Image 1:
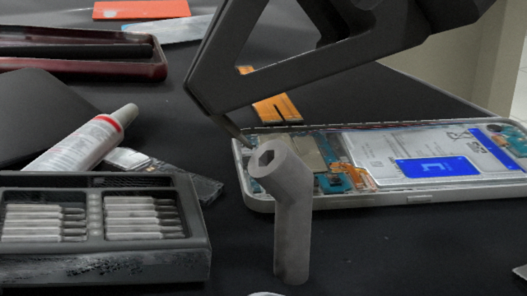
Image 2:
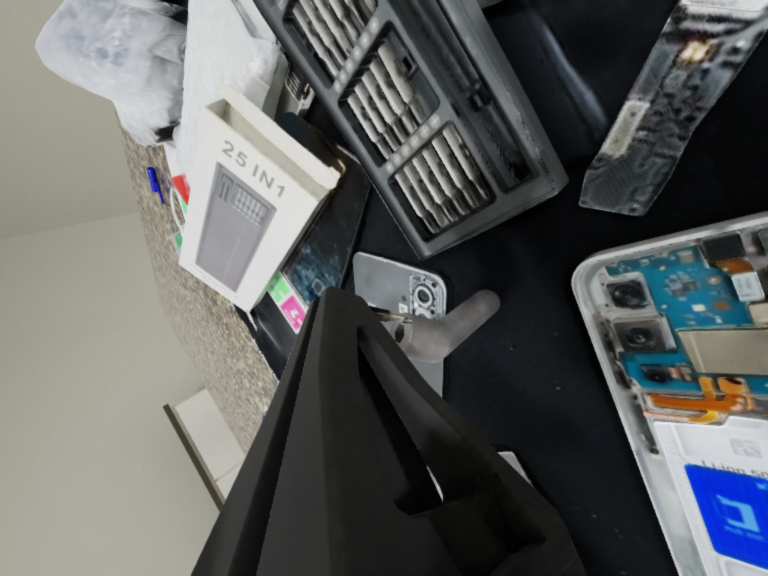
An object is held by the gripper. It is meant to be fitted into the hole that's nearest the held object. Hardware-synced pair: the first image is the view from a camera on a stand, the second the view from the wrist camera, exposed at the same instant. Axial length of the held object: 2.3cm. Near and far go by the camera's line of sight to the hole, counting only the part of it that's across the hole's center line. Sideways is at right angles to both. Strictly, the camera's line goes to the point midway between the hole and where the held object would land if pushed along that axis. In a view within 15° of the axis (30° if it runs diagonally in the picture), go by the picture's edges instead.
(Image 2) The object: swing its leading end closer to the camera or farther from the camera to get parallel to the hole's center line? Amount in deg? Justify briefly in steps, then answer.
If it were straight, the object would be seen about 60° from end-on
It's seen about 64° from end-on
Its rear end leans 64 - 60 = 4° farther from the camera, so its leading end points closer to the camera
Answer: Farther, 4°
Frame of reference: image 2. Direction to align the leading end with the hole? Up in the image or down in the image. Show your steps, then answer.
Leading end at [411, 321], hole at [399, 333]
Gap along the axis ≈ 0.7 mm
Pushed straight in, it lands at [413, 321]
Its miss has a component of 14.4 px up in the image
Scale that way ≈ 2.79 px/mm
Offset = 14.4 / 2.79 = 5.2 mm
Answer: Down
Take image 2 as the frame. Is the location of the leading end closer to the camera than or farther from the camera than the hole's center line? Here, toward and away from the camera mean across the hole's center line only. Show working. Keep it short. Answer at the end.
Image 2: leading end at [411, 321], hole at [399, 333]
Image 1: leading end at [251, 148], hole at [266, 158]
Let g be the gap along the axis, d the offset away from image 2's camera, and s the offset downward in image 2
s ≈ -5.2 mm
In image 2 it looks -3.3 mm out along the axis: 0.88 g + 0.48 d + 0.01 s = -3.3
In image 1 it looks 6.1 mm out along the axis: 0.82 g - 0.52 d - 0.25 s = 6.1
Solving: g = 0.7 mm, d = -8.1 mm
Answer: Closer
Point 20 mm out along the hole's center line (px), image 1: [230, 122]
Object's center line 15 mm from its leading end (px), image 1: [226, 124]
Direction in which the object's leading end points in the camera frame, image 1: [0.56, 0.54, 0.63]
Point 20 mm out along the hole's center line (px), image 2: [349, 322]
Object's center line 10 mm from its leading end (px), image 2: [385, 315]
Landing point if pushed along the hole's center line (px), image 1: [253, 149]
